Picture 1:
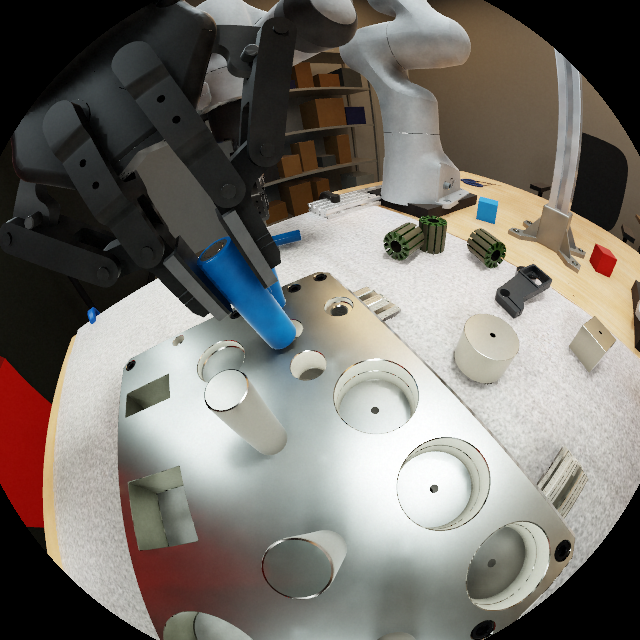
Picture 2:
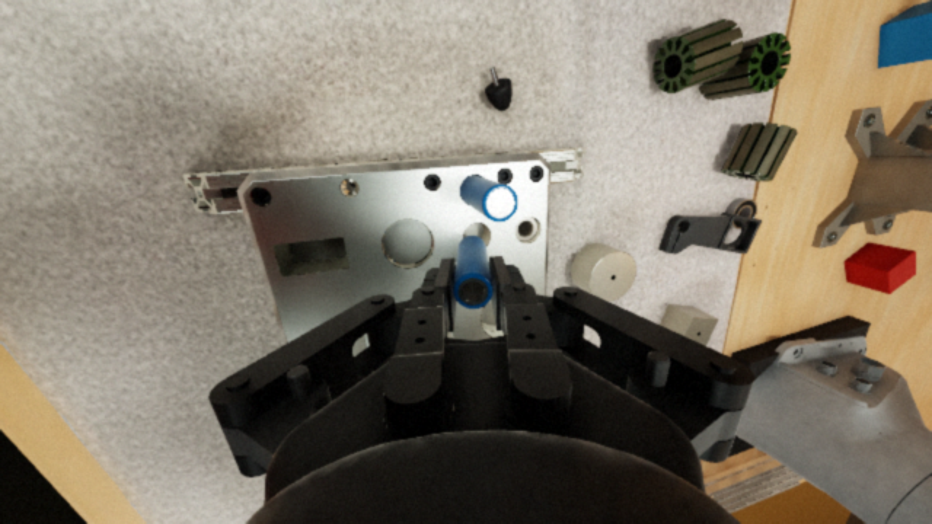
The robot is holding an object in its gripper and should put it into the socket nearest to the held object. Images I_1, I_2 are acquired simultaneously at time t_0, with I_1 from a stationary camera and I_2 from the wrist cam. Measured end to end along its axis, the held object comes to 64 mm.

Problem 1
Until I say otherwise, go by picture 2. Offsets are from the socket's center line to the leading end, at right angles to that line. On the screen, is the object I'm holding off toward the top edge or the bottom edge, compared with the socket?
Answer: bottom

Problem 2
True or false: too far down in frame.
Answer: True

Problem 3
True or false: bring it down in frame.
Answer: False

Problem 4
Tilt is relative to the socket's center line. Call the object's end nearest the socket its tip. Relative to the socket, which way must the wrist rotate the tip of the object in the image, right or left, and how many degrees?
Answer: Left, 14 degrees

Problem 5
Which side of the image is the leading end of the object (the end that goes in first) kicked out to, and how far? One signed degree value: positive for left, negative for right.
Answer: -14°

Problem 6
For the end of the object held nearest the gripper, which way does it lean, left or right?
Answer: left

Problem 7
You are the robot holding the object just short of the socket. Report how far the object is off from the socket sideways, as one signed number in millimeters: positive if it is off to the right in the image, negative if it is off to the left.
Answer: -4.2 mm
